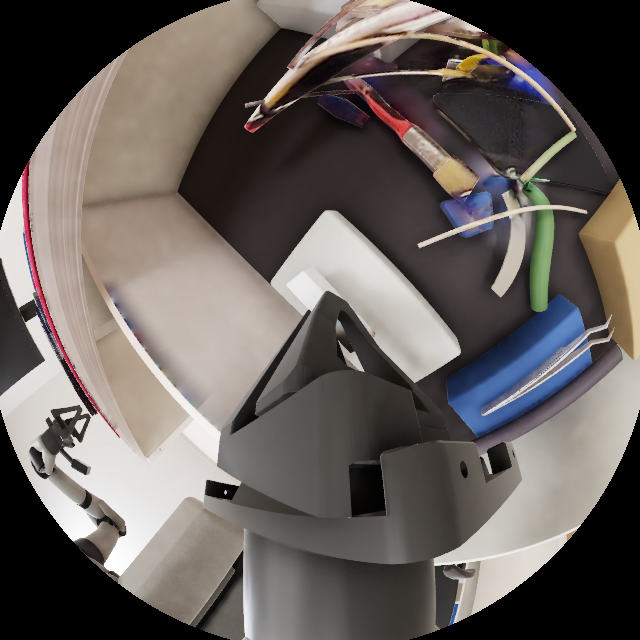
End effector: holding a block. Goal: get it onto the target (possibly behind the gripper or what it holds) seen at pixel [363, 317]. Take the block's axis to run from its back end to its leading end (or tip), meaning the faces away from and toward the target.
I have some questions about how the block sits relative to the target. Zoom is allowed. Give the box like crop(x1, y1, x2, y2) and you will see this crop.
crop(110, 100, 500, 490)
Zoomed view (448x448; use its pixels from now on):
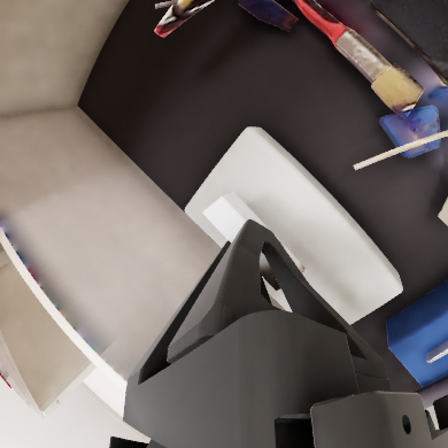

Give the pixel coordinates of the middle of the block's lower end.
(259, 236)

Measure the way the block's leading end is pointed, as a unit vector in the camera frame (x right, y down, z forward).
[0.41, -0.36, 0.84]

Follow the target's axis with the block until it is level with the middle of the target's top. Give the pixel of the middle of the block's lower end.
(269, 223)

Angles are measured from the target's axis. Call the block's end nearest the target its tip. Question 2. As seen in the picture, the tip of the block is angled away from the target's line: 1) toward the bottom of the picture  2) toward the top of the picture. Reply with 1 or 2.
1

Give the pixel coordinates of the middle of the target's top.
(291, 249)

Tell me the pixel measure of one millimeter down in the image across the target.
1.6

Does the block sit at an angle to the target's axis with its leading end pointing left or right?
right

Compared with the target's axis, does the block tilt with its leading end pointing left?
no

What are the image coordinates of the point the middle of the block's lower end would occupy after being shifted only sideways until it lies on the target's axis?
(284, 265)

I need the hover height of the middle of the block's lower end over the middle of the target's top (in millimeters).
19.0

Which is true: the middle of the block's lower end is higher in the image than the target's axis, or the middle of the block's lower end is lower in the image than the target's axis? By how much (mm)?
13.8 mm higher

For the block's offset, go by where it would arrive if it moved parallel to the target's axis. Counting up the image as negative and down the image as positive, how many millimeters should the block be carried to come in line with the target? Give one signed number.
+13.8 mm
